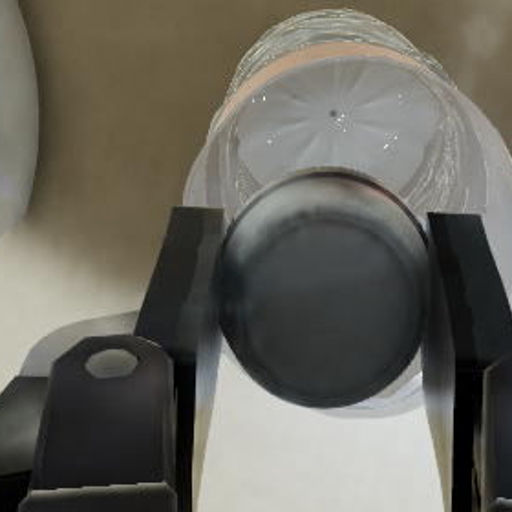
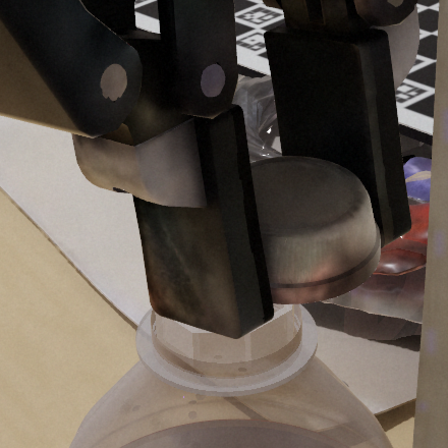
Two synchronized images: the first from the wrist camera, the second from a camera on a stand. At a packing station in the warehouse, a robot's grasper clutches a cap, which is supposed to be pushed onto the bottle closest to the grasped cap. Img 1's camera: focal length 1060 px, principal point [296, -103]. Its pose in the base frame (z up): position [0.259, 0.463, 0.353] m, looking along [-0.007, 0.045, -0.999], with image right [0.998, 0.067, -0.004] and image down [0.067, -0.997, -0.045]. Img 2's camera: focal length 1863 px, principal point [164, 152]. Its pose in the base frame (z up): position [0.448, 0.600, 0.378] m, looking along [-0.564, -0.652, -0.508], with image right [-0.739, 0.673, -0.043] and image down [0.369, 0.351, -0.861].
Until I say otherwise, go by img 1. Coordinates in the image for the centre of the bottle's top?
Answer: [365, 324]

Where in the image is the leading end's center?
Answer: [324, 277]

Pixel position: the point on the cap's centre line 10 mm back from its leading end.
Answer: [326, 303]

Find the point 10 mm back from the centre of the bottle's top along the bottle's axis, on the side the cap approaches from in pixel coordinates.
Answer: [370, 351]

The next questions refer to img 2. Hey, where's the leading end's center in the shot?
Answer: [290, 252]

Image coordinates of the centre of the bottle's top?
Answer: [225, 291]

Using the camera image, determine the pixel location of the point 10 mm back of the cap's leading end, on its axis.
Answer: [289, 201]

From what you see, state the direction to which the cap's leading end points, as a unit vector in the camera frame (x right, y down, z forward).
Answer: [0.06, 0.87, 0.50]

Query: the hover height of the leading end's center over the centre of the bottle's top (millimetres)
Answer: 8.7

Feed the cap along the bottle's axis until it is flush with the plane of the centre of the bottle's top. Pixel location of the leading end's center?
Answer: [291, 296]

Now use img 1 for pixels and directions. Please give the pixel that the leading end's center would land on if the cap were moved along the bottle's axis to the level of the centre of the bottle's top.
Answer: [322, 258]

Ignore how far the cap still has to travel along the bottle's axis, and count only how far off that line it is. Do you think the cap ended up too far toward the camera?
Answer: Yes

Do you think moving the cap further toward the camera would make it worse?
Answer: Yes

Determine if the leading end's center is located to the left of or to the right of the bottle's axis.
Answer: Left

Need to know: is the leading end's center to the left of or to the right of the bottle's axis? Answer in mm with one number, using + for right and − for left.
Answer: -4.9

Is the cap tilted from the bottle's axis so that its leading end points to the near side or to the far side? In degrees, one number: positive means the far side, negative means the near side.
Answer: -1

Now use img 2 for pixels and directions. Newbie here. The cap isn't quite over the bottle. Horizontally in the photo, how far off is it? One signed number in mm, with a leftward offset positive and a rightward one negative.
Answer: -11.0 mm

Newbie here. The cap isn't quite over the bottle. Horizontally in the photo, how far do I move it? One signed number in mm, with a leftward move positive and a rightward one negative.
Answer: +11.0 mm
